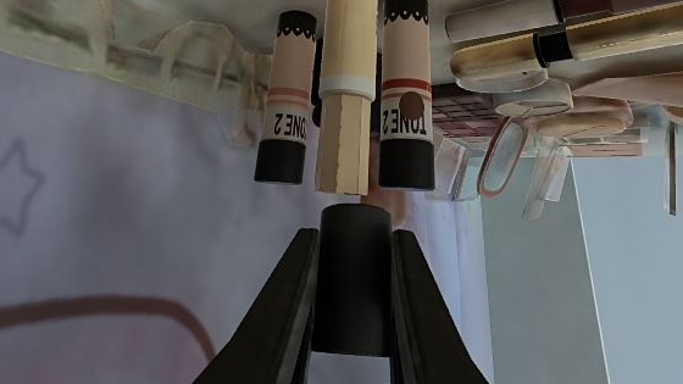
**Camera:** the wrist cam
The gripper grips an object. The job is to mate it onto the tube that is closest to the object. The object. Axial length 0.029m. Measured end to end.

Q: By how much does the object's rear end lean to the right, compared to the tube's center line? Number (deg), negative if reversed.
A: 0.0

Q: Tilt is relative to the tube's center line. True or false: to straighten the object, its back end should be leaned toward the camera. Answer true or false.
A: false

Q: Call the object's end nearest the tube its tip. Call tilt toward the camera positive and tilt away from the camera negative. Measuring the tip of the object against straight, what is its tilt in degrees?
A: -14.3°
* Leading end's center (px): (356,212)
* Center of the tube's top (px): (341,193)
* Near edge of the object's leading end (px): (357,202)
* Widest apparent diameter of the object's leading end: 70 px
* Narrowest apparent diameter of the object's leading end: 19 px
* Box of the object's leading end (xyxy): [321, 202, 391, 221]
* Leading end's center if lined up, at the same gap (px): (340,211)
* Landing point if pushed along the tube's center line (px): (357,194)
